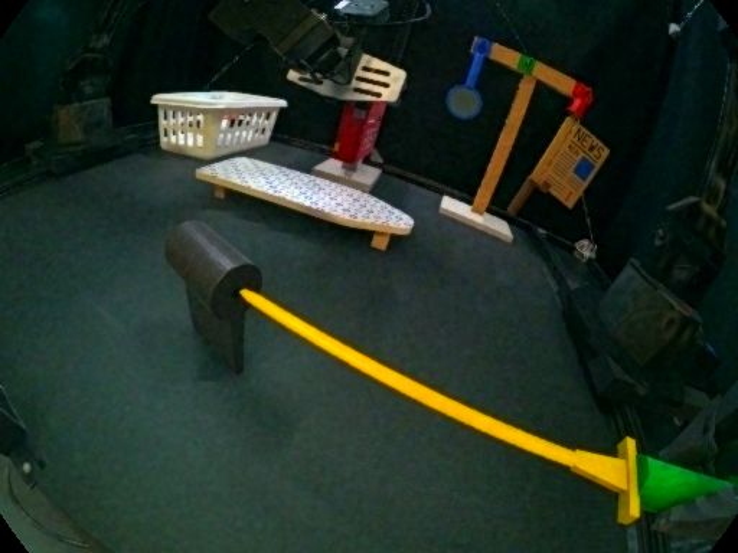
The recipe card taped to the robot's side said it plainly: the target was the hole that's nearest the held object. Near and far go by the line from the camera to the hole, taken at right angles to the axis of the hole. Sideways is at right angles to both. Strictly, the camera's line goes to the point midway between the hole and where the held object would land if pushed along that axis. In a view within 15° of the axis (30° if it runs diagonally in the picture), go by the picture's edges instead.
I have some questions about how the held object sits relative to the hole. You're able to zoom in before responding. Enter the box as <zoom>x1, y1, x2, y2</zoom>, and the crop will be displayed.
<zoom>160, 240, 310, 390</zoom>
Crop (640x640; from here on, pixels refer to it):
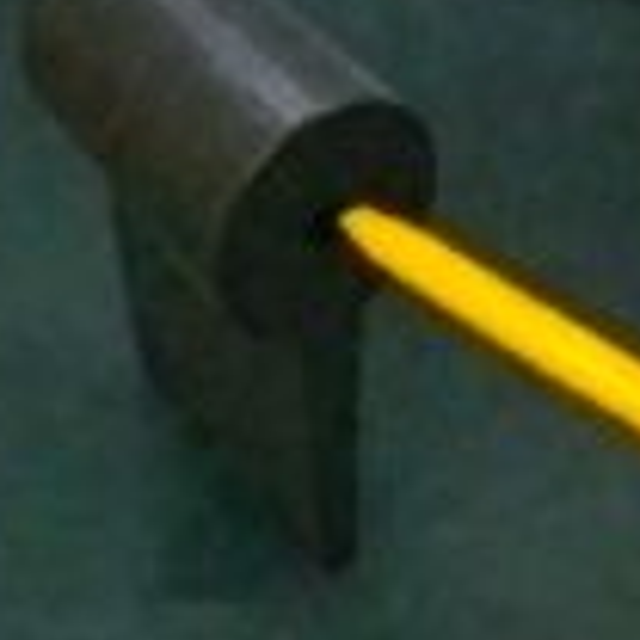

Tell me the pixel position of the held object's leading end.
(348, 214)

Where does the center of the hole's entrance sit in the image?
(331, 225)

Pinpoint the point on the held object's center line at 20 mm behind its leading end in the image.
(480, 298)

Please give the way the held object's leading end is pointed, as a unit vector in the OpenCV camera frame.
[-0.85, -0.37, 0.39]

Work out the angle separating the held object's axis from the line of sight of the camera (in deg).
47°

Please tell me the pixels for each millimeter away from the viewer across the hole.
5.6

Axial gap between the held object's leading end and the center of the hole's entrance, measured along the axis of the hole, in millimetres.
8 mm

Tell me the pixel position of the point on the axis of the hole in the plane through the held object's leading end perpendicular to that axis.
(374, 263)

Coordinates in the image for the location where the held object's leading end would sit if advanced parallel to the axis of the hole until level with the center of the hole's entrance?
(305, 175)

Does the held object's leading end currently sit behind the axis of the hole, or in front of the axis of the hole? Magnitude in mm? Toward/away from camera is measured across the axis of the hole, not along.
in front, 9 mm

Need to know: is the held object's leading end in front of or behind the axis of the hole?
in front

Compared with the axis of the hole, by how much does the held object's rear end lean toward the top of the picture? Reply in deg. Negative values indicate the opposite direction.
6

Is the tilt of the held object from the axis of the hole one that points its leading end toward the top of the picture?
no

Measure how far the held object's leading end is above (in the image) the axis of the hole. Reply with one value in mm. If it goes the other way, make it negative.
2

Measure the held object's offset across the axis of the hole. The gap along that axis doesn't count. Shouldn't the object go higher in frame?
No

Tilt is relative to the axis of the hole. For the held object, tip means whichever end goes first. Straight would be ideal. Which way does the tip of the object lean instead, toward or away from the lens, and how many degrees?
Away from the lens, 5°
